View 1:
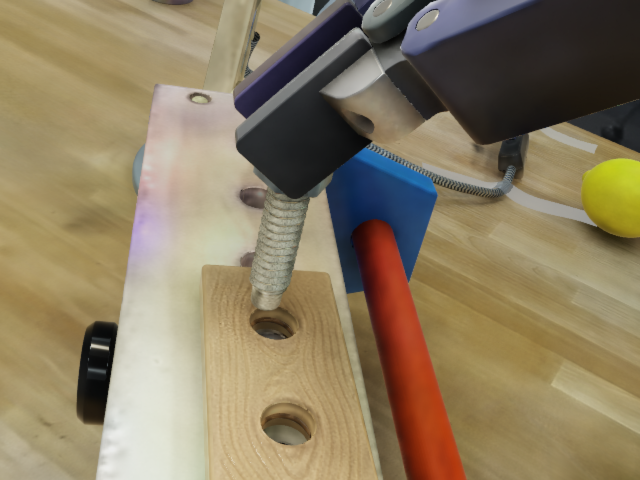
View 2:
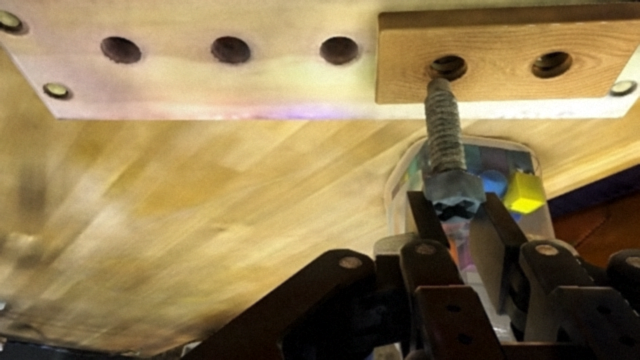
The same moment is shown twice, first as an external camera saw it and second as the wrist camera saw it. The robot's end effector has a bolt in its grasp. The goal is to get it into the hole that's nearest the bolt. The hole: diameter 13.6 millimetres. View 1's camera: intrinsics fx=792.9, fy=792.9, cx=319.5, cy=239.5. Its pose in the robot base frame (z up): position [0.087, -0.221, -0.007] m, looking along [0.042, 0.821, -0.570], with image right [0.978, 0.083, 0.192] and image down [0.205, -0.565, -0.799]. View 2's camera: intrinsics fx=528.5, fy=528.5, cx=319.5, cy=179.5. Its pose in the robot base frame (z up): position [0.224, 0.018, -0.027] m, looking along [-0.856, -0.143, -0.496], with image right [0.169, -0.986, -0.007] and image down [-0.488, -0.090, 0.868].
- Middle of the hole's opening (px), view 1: [274, 322]
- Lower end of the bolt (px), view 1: [264, 302]
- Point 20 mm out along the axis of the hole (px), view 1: [285, 267]
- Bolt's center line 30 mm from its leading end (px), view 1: [283, 214]
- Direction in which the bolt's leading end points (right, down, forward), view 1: [-0.20, 0.81, 0.55]
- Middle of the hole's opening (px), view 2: [447, 69]
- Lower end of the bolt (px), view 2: [438, 84]
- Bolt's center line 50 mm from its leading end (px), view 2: [452, 208]
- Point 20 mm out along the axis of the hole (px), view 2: [454, 114]
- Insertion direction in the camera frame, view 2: [0.01, -0.87, 0.50]
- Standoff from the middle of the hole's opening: 4 mm
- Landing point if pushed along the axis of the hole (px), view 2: [437, 75]
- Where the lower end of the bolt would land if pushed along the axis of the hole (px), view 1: [262, 313]
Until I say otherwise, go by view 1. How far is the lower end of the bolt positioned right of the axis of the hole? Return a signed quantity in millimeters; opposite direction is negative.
-4
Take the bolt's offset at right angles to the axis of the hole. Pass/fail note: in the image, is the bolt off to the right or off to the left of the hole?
Off to the left
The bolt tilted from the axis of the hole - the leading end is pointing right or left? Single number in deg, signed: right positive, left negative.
-1
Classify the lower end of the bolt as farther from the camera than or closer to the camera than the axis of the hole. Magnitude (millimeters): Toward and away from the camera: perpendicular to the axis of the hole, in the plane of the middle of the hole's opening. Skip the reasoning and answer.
Farther, 3 mm
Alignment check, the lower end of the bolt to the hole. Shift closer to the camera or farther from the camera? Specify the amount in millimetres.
Closer, 3 mm
